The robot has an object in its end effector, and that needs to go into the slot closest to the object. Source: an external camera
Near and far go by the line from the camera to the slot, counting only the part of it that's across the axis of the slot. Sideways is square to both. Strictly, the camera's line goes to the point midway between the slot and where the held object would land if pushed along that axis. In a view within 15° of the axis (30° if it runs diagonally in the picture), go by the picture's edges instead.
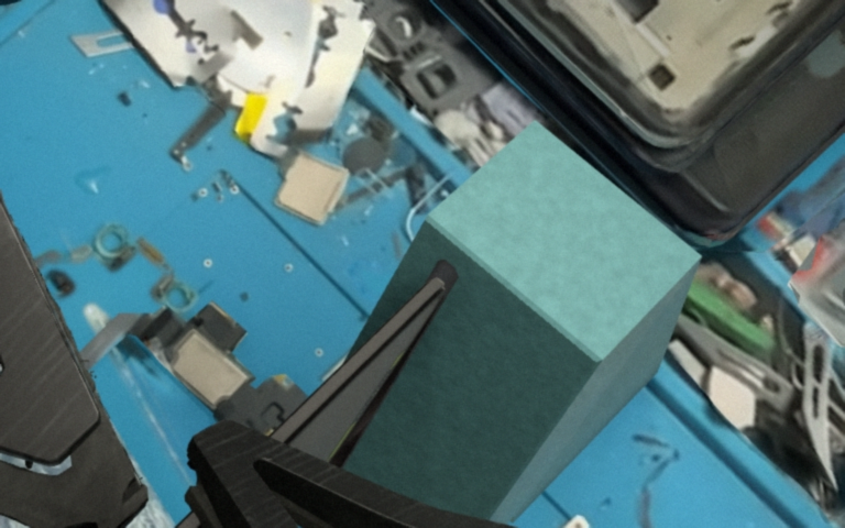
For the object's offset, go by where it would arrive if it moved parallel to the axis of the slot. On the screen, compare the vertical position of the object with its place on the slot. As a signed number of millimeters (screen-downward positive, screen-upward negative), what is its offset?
-0.9 mm
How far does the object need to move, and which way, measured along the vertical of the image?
0.9 mm toward the bottom
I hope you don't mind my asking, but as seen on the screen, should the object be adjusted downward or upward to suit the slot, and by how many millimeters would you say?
Downward, 0.9 mm
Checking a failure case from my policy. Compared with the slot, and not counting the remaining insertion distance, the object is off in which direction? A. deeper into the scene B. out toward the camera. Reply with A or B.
B
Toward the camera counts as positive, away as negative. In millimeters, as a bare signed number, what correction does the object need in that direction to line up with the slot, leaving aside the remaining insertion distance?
-8.1
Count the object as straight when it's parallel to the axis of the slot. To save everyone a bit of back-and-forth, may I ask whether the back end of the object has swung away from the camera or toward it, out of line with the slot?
Toward
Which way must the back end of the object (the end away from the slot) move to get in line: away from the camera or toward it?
Away from the camera
